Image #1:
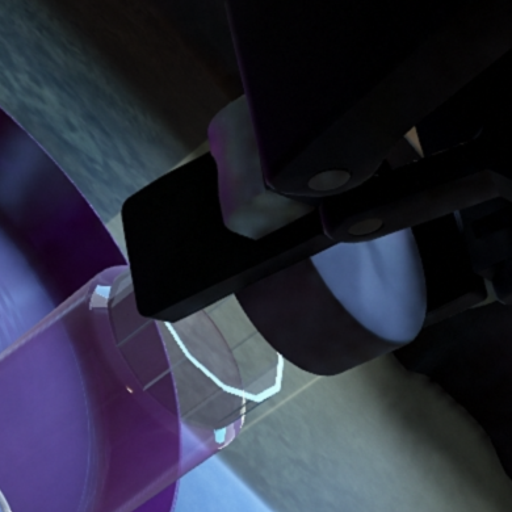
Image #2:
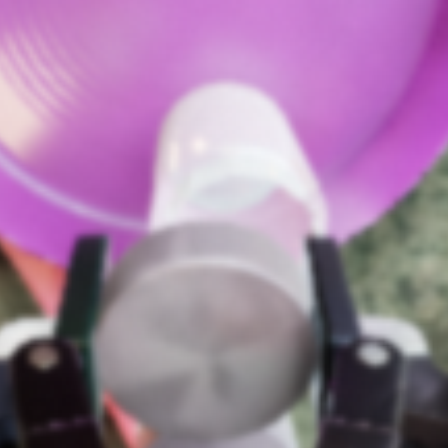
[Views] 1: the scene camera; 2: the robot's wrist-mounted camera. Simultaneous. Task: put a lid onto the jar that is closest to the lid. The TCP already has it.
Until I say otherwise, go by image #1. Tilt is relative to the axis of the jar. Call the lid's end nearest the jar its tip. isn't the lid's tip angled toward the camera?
no
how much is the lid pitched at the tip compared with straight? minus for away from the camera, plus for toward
-6°
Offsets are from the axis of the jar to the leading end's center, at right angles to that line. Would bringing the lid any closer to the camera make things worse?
Yes
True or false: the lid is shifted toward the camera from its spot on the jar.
True
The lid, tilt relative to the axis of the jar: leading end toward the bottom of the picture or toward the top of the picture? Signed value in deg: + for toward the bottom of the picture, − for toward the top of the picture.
-9
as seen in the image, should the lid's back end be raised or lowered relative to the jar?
it should be raised.
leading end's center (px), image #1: (290, 262)
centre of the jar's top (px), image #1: (219, 318)
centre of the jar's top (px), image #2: (242, 248)
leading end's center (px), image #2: (206, 311)
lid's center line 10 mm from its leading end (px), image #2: (206, 341)
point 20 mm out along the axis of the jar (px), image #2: (248, 283)
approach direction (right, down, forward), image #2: [-0.03, -0.32, 0.95]
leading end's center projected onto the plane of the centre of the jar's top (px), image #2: (203, 269)
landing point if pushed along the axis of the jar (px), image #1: (197, 332)
